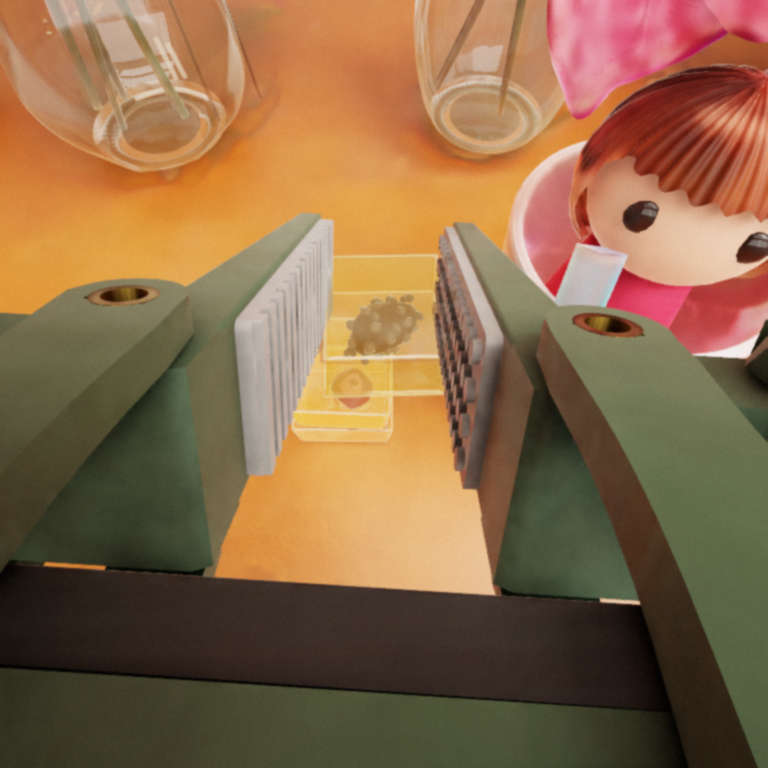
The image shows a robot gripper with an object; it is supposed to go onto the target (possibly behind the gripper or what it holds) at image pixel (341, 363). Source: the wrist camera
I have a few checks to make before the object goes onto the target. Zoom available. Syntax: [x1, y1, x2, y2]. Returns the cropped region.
[280, 220, 570, 510]
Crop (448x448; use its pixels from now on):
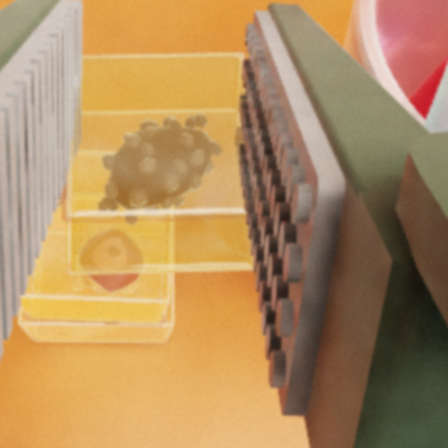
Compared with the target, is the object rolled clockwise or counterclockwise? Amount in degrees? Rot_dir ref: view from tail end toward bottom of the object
Counterclockwise, 4 degrees
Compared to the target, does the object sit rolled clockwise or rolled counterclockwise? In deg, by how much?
Counterclockwise, 4 degrees
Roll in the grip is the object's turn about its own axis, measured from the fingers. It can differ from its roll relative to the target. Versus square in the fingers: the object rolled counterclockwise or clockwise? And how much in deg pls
Counterclockwise, 6 degrees
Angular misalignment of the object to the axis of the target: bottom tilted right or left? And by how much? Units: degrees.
0 degrees
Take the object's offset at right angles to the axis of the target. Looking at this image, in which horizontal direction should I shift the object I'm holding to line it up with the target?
To the left.
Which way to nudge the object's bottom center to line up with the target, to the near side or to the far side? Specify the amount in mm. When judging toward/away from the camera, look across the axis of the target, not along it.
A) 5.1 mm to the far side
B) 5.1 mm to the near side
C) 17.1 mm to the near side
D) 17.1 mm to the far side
A
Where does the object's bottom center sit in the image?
x=158, y=187
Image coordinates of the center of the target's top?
x=95, y=221
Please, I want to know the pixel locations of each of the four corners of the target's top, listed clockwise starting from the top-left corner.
x=26, y=146, x=176, y=152, x=171, y=303, x=7, y=297
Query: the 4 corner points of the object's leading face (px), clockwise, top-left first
x=69, y=113, x=239, y=109, x=257, y=271, x=66, y=276
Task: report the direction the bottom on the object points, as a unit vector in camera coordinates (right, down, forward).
[-0.02, 0.48, 0.88]
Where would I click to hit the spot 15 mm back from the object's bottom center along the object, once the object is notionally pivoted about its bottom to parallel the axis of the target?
x=160, y=137
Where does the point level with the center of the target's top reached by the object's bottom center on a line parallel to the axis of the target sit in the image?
x=156, y=243
